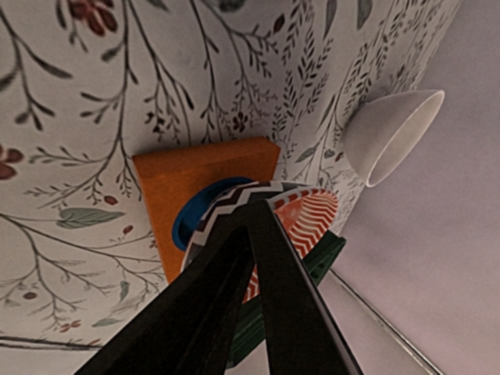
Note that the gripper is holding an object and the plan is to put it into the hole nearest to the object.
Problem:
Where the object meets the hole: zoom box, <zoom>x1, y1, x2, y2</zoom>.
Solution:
<zoom>110, 110, 300, 300</zoom>
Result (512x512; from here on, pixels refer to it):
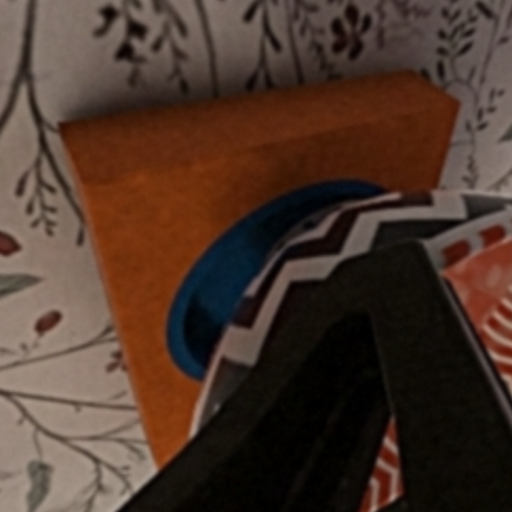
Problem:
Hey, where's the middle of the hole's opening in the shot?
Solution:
(302, 291)
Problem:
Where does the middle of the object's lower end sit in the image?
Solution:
(330, 263)
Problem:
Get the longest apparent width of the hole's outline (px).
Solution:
244
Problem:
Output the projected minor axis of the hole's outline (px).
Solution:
138
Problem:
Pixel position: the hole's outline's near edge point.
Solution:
(249, 228)
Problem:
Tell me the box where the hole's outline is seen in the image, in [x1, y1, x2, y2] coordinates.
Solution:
[183, 193, 397, 375]
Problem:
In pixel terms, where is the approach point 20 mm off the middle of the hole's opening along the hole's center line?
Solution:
(335, 336)
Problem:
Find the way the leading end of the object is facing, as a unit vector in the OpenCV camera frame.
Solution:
[-0.53, -0.61, 0.59]
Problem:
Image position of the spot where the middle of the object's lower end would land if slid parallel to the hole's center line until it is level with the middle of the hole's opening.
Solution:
(324, 256)
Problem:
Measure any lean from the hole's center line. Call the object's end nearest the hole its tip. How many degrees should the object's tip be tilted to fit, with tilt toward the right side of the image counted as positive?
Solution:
-3°
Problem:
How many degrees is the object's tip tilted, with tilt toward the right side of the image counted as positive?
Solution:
3°
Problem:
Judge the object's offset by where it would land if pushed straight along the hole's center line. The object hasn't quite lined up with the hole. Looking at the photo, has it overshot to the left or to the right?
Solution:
It has overshot to the right.
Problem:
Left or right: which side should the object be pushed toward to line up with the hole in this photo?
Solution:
left
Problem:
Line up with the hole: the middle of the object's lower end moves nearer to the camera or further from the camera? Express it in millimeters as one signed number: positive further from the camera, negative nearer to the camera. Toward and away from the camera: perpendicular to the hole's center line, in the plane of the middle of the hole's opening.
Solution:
7.4
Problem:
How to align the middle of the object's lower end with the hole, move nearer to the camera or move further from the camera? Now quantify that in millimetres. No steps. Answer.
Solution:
7.4 mm further
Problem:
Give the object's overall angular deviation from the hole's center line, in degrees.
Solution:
3
